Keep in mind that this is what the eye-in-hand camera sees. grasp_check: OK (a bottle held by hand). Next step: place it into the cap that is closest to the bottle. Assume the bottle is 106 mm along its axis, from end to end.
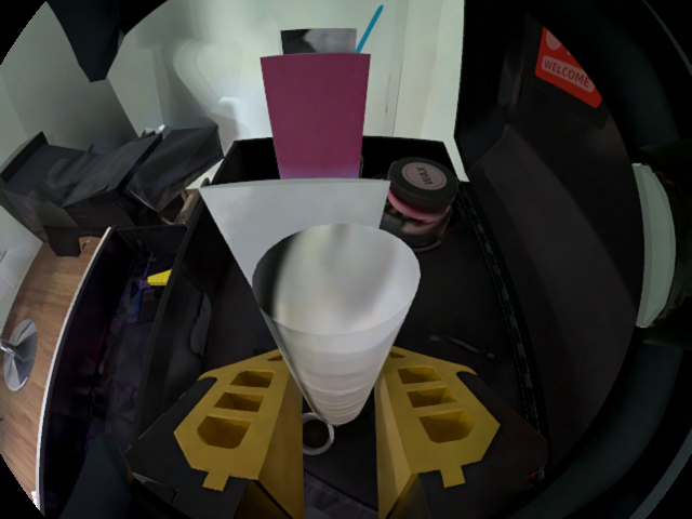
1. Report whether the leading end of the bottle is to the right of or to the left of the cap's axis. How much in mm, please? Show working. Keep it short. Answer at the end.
Leading end at (336, 410), cap at (311, 433)
Gap along the axis ≈ 5.0 mm
Pushed straight in, it lands at (336, 411)
Its miss has a component of 24.5 px right
Scale that way ≈ 1.91 px/mm
Offset = 24.5 / 1.91 = 12.8 mm
=> Right, 12.8 mm
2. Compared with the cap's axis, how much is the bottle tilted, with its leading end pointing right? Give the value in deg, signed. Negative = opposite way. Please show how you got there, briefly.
Leading end at (336, 410)
50 mm back along its center line: (336, 377)
If it were straight, that would be at (334, 399)
The difference has a component of 1.5 px right
At about 2.88 px/mm, that's 1.5 / 2.88 = 0.5 mm
Its rear end leans asin(0.5 / 50) = 1° that way, so its leading end points left
=> -1
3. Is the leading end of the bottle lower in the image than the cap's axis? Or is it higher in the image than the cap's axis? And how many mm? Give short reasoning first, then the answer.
Leading end at (336, 410), cap at (311, 433)
Gap along the axis ≈ 5.0 mm
Pushed straight in, it lands at (336, 411)
Its miss has a component of 22.8 px toward the top of the picture
Scale that way ≈ 1.8 px/mm
Offset = 22.8 / 1.8 = 12.7 mm
=> Higher, 12.7 mm
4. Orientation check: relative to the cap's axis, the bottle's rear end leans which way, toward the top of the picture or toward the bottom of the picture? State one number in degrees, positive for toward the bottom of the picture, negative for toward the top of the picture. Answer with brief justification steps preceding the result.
Leading end at (336, 410)
50 mm back along its center line: (336, 377)
If it were straight, that would be at (334, 399)
The difference has a component of 21.7 px toward the top of the picture
At about 2.74 px/mm, that's 21.7 / 2.74 = 7.9 mm
Its rear end leans asin(7.9 / 50) = 9° that way, so its leading end points toward the bottom of the picture
=> -9
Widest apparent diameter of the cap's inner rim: 36 px
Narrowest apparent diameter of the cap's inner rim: 33 px
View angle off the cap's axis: 6°
